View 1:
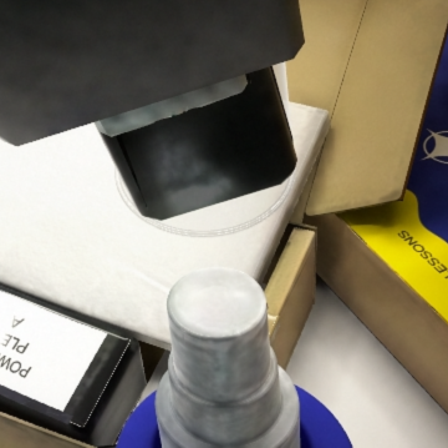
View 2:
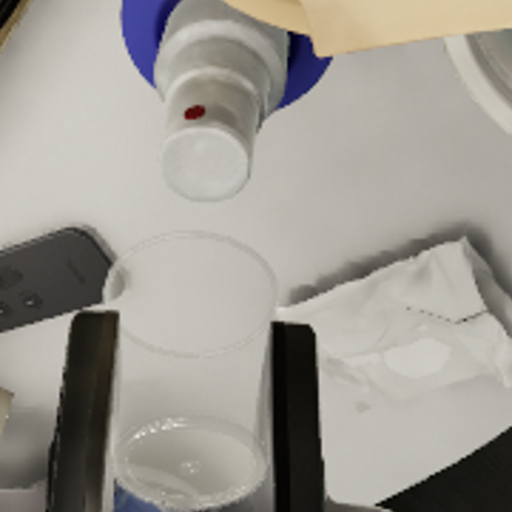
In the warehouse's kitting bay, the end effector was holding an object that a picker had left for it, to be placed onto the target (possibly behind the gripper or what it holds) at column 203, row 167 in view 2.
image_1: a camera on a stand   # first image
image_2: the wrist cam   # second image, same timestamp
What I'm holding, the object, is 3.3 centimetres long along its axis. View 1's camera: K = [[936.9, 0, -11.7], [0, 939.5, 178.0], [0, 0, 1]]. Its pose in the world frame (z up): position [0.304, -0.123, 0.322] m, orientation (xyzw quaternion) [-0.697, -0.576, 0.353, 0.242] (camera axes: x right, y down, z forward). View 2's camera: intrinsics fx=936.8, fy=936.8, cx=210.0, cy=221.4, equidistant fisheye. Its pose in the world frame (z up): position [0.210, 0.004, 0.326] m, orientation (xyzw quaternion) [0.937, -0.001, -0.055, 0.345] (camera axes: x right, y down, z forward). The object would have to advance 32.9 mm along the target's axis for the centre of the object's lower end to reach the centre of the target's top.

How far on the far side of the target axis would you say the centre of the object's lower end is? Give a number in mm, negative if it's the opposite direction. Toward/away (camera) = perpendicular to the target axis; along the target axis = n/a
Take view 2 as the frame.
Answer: 0
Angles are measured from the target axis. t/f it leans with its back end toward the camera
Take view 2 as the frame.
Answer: true
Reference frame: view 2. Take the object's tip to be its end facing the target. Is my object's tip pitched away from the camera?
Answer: Yes.
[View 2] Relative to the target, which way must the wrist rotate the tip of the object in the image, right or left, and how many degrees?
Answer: Right, 6 degrees
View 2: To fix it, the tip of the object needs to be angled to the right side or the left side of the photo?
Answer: It needs to be angled to the right side.
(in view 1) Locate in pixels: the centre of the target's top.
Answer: (215, 300)
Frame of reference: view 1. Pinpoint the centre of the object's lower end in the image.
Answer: (203, 169)
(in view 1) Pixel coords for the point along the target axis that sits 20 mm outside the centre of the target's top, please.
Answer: (208, 221)
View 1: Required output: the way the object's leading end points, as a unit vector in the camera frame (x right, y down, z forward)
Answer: [0.19, 0.67, 0.72]
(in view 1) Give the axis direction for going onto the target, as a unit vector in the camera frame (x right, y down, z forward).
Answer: [0.21, 0.74, 0.63]
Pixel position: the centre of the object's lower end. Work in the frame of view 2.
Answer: (191, 296)
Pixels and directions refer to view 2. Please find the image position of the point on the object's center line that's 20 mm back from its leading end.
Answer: (190, 394)
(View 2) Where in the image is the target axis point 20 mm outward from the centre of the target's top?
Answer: (190, 239)
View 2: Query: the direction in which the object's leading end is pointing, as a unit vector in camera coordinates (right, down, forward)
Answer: [-0.01, -0.64, 0.77]
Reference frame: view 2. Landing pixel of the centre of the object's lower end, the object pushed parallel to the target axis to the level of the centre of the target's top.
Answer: (212, 169)
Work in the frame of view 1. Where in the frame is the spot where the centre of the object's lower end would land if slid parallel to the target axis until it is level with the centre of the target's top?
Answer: (215, 307)
